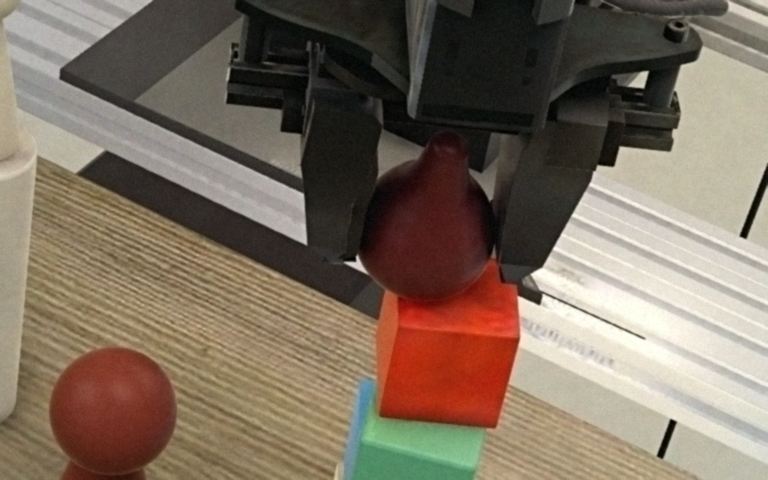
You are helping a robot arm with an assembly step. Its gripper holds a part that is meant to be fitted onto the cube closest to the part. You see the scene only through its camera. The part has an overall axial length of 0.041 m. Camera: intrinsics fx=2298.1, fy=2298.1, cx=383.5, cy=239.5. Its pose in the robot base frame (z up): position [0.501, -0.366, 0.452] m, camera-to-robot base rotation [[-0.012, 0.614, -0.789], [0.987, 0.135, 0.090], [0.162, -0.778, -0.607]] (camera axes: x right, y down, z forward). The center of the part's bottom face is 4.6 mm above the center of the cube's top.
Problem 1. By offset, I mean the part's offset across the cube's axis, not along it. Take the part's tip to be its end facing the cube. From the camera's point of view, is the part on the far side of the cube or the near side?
The far side
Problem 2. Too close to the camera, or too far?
Too far.
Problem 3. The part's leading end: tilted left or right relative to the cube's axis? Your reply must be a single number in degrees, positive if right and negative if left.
-2
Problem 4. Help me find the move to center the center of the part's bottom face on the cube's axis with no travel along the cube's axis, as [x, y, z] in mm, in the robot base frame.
[5.2, 10.2, 0.0]
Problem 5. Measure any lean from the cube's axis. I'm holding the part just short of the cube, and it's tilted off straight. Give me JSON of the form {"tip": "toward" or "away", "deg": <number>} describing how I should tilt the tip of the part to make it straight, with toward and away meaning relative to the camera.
{"tip": "toward", "deg": 11}
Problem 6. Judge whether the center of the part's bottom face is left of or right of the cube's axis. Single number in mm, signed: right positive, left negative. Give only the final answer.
-10.8
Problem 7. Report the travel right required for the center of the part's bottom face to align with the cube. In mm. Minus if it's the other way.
10.8
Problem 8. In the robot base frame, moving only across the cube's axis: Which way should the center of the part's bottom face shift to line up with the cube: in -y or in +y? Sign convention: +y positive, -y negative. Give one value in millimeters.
10.2
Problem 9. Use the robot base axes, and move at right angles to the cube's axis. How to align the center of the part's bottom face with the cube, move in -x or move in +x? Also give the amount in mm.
+x, 5.2 mm
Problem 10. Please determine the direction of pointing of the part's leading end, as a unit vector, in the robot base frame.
[-0.20, -0.01, -0.98]
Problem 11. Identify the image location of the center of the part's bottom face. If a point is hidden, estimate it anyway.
[417, 255]
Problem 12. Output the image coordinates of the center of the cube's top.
[457, 289]
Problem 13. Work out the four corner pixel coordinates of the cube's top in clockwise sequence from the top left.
[394, 242], [516, 258], [522, 339], [395, 323]
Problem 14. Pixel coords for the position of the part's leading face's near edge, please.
[406, 302]
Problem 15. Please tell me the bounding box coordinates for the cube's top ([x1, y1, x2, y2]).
[394, 242, 522, 339]
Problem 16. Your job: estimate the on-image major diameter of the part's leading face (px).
125 px
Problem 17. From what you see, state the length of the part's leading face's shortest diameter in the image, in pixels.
94 px
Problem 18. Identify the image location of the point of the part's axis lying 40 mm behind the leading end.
[449, 142]
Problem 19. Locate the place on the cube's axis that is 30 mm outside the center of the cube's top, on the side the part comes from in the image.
[481, 189]
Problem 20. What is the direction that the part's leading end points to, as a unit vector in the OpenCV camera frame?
[-0.17, 0.64, 0.75]
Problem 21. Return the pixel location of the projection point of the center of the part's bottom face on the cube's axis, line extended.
[460, 275]
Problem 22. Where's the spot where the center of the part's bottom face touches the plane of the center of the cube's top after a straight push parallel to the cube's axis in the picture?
[414, 270]
